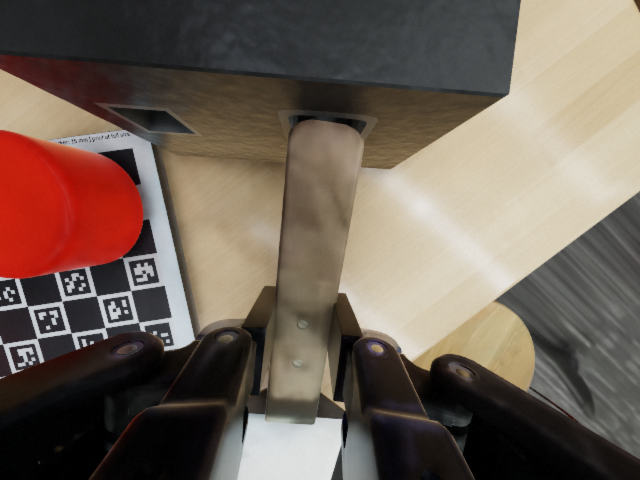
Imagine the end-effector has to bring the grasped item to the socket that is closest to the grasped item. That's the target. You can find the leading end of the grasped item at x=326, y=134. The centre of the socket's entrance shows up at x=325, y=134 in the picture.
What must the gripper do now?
Tilt the grasped item's rear end 4° right, pivoting on its leading end. Move the grasped item 0.4 cm away from the camera. Then push it straight in.
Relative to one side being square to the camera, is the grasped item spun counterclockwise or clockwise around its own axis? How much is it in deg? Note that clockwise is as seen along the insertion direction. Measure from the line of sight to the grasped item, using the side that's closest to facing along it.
Clockwise, 2°
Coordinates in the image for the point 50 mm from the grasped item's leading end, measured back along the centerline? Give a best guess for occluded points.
x=310, y=262
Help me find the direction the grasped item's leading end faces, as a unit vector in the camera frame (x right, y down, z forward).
[0.12, -0.99, -0.10]
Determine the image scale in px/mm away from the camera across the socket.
1.0
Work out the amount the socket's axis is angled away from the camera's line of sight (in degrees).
69°
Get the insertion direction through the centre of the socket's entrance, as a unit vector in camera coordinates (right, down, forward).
[0.05, -0.99, -0.09]
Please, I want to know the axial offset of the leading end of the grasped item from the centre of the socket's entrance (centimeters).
0.1 cm
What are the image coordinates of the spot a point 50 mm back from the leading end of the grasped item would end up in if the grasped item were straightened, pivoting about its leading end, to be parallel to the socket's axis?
x=319, y=263
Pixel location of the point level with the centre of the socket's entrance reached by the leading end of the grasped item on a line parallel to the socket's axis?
x=326, y=130
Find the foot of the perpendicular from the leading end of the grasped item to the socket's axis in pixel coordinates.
x=325, y=138
